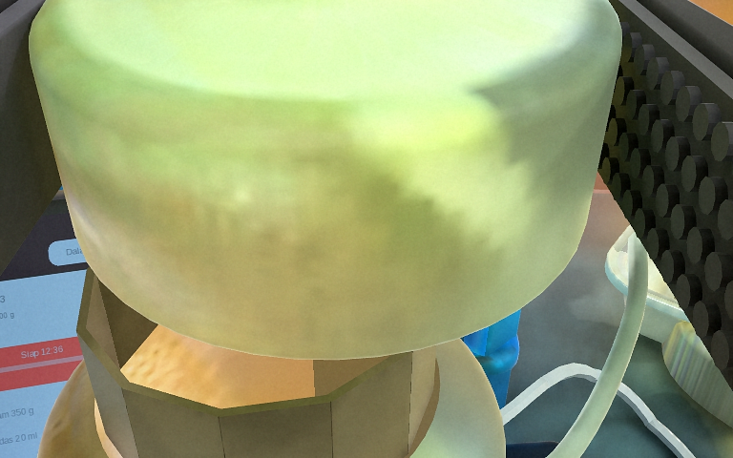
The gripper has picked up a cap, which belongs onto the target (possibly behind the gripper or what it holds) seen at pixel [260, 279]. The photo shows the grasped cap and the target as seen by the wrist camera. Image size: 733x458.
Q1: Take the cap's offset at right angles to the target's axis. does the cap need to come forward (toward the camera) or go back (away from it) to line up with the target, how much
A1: back, 14.1 mm
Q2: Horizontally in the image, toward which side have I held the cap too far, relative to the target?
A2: The right.
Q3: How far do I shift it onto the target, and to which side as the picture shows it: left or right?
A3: 11.3 mm to the left
